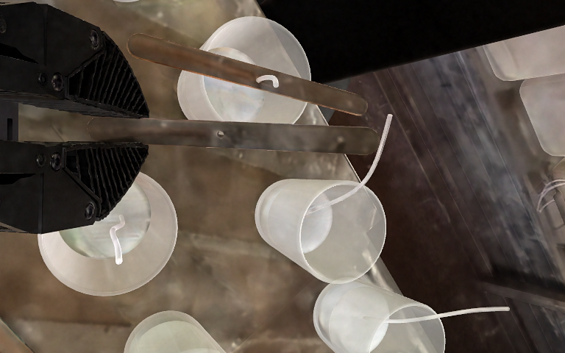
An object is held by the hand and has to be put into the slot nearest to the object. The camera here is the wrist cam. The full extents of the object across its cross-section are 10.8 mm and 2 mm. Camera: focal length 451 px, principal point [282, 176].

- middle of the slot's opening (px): [9, 132]
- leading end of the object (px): [87, 128]
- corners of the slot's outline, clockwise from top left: [7, 117], [12, 118], [12, 146], [7, 146]
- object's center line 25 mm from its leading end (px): [145, 131]
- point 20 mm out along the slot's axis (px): [54, 133]
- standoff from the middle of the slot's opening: 34.4 mm

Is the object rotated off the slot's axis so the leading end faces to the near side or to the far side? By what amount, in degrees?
far side, 1 degree

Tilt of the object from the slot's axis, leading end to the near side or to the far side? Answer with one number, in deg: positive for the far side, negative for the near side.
1

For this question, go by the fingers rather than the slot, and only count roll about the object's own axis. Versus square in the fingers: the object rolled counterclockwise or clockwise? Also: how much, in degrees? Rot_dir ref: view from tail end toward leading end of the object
counterclockwise, 9 degrees

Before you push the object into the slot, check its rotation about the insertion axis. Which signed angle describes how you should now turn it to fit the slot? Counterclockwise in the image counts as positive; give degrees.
-10°

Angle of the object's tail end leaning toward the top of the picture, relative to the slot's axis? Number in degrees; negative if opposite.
-1
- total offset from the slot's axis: 2.5 mm
